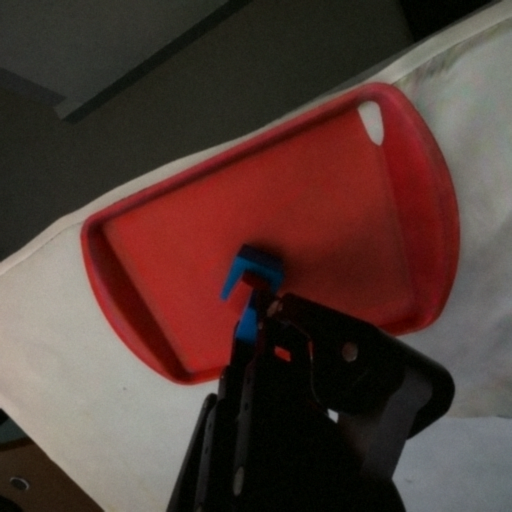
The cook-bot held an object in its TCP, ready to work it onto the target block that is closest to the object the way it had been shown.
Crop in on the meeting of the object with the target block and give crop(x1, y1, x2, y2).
crop(200, 230, 330, 360)
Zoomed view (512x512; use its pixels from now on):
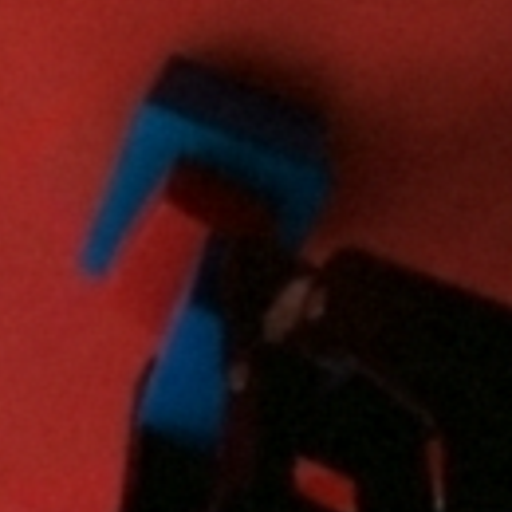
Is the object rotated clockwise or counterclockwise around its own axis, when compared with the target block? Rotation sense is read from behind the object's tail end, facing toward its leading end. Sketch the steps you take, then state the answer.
Across its leading end, its midline runs from (184, 285) to (314, 337)
Matched to the target block, that would run from (190, 274) to (308, 348)
So it's rolled about 11° counterclockwise
=> Counterclockwise
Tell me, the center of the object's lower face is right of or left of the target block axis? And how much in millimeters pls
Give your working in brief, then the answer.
Leading end at (249, 311), target block at (185, 285)
Gap along the axis ≈ 3.0 mm
Pushed straight on, it lands at (250, 303)
Its miss has a component of 67.1 px right
Scale that way ≈ 4.75 px/mm
Offset = 67.1 / 4.75 = 14.1 mm
=> 14.1 mm right
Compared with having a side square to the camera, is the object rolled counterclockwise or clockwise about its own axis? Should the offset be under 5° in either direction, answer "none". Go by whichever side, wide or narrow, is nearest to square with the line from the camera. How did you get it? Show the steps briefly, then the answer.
Across its leading end, its midline runs from (184, 285) to (314, 337)
Square to the camera, that would run from (180, 300) to (319, 322)
So it's rolled about 15° clockwise
=> Clockwise
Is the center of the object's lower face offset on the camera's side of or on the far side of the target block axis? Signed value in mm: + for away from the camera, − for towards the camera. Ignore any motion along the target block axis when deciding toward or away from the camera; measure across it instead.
1.5
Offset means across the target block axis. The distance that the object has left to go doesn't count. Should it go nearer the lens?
Yes
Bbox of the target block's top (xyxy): [92, 196, 281, 367]
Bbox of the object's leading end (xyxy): [160, 226, 343, 391]
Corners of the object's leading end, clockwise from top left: (209, 226), (343, 280), (287, 391), (160, 340)
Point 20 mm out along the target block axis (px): (171, 340)
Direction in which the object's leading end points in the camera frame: [0.11, -0.29, 0.95]
